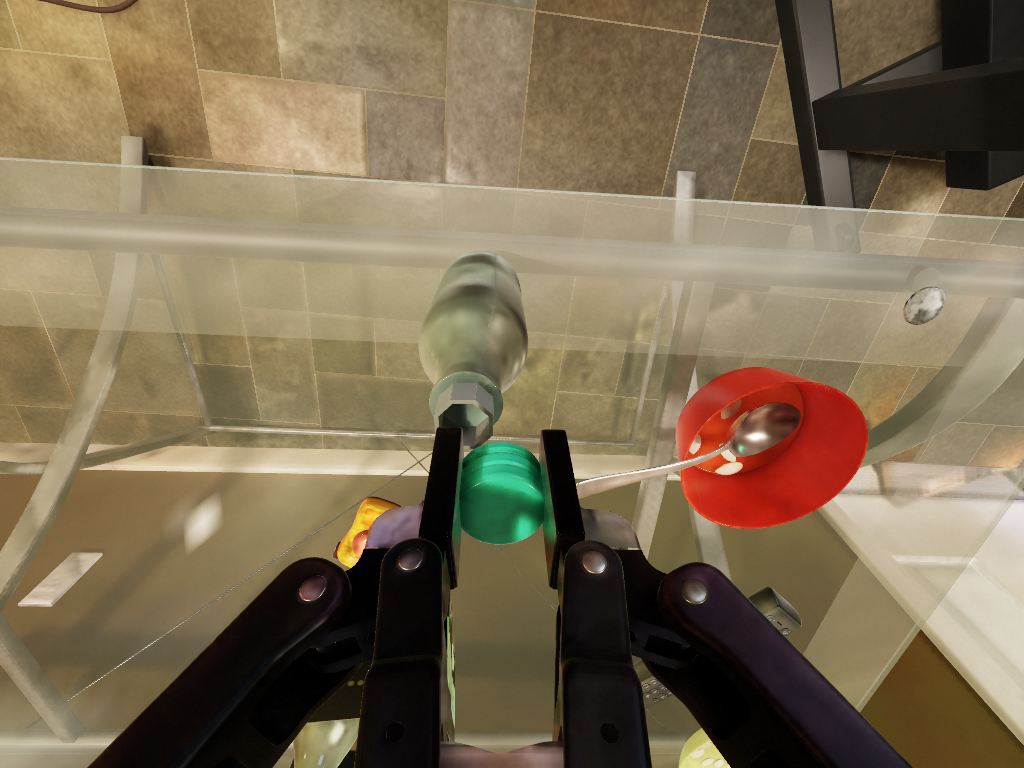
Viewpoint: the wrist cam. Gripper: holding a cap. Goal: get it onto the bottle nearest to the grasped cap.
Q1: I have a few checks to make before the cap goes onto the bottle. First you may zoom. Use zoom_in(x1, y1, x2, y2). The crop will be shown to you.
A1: zoom_in(380, 310, 590, 520)
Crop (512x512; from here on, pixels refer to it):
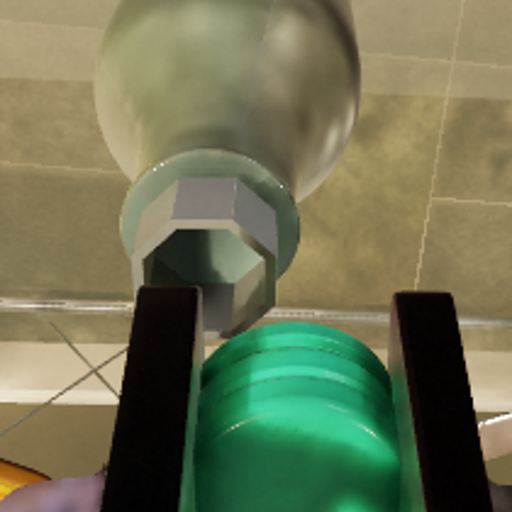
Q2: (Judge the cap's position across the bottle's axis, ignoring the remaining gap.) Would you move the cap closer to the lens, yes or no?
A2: Yes
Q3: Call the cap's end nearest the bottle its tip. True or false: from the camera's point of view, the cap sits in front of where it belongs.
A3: False
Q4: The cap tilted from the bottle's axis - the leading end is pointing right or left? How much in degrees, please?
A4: left, 1°
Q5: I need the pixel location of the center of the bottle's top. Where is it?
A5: [204, 281]
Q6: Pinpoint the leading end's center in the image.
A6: [291, 405]
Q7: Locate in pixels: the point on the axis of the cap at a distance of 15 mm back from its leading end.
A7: [295, 492]
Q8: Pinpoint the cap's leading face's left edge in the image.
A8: [187, 401]
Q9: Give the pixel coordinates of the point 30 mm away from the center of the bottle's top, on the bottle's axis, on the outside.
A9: [185, 431]
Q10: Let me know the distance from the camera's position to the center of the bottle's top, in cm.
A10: 14.9 cm
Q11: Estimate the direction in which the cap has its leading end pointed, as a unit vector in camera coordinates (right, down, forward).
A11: [-0.05, -0.47, 0.88]
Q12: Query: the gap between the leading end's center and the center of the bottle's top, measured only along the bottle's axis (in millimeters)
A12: 17 mm
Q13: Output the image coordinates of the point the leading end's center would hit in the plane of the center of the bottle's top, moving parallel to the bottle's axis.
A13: [291, 326]
